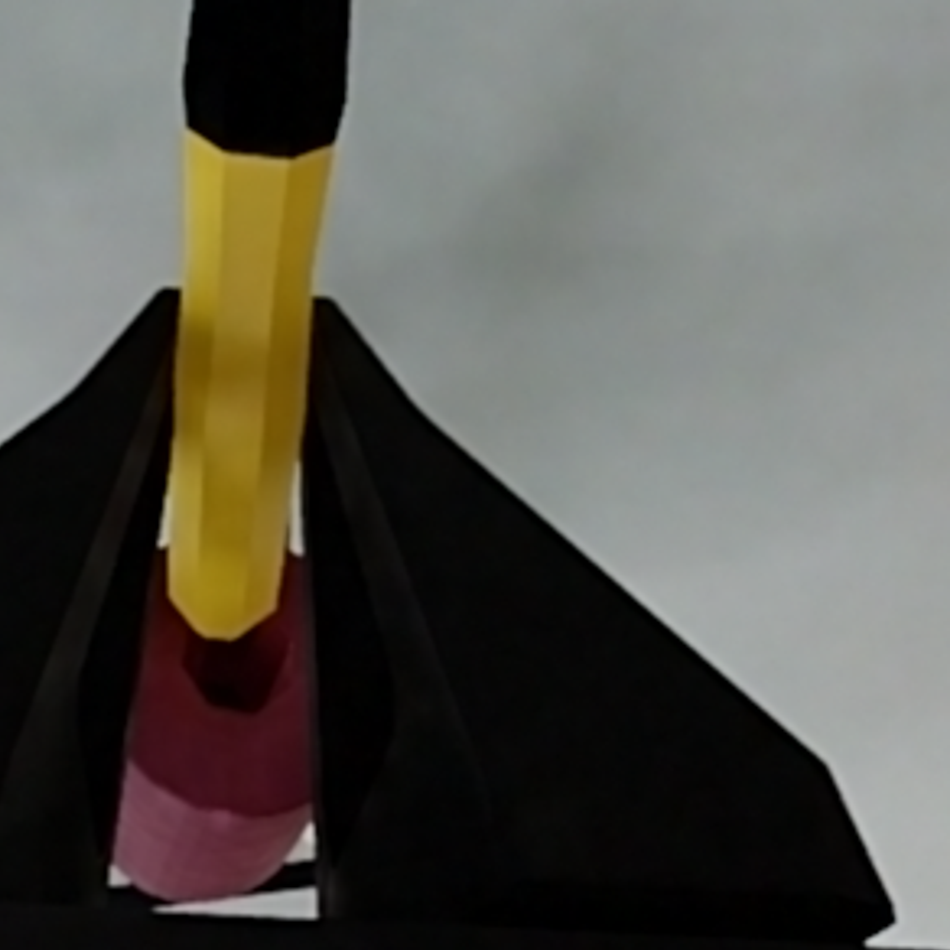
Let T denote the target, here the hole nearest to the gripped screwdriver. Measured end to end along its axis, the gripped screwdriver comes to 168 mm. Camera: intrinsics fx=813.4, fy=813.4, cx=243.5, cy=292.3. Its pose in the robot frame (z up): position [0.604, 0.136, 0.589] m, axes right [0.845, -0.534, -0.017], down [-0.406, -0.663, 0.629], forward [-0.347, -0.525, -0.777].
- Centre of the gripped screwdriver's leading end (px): (222, 608)
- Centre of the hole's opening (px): (238, 654)
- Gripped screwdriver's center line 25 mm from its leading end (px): (229, 524)
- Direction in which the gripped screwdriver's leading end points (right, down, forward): [-0.06, 0.78, 0.62]
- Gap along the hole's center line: 2 mm
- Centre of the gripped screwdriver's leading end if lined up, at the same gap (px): (240, 649)
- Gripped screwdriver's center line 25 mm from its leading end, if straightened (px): (250, 528)
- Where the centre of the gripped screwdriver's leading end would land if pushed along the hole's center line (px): (220, 613)

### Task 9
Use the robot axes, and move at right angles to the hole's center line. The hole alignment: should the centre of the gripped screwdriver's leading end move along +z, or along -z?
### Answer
+z

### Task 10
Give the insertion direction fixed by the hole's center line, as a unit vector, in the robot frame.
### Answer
[-0.69, -0.72, 0.00]

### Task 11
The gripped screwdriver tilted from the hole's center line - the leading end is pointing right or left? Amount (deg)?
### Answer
8° right

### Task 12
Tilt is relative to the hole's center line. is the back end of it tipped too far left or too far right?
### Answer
left

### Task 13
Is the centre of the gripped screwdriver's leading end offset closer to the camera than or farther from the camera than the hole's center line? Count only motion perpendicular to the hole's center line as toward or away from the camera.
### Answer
Farther

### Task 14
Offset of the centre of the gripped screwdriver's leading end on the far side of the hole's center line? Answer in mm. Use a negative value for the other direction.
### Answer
6

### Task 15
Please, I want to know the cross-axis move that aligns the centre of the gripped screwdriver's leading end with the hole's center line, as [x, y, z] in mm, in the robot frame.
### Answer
[2.6, -2.4, 7.1]

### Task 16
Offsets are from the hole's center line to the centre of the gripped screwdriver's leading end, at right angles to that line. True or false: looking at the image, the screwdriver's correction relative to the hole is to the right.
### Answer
True
